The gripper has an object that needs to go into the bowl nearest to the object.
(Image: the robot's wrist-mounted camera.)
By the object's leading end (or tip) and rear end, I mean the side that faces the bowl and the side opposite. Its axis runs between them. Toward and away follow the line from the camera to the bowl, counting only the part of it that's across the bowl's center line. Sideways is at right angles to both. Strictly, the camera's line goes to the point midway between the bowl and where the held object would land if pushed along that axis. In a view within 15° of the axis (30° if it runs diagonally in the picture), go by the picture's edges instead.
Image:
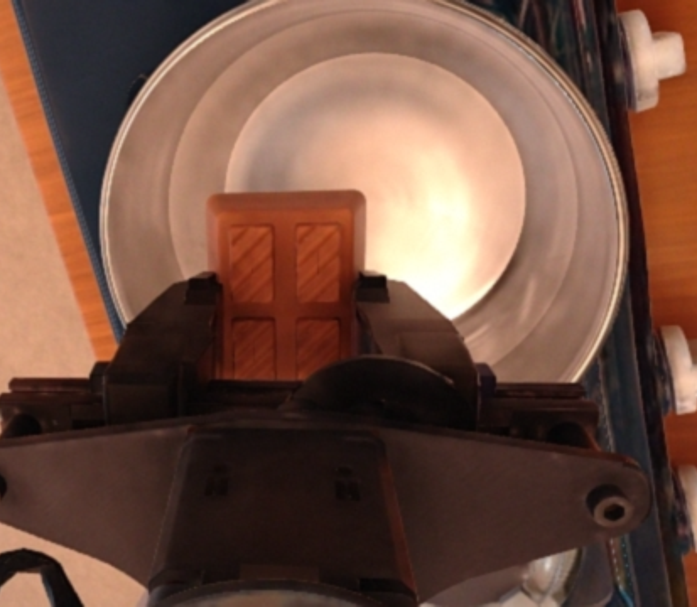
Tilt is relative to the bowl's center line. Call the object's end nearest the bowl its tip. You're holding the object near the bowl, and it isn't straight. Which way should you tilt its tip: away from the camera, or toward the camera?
toward
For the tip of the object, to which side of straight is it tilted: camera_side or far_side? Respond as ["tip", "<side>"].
["tip", "far_side"]
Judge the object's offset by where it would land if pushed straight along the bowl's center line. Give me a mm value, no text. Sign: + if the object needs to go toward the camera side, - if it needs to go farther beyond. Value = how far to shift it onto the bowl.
20
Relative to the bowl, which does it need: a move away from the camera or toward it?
toward
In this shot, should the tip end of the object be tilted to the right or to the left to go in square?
It should be tilted to the right.
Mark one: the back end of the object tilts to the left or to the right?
right
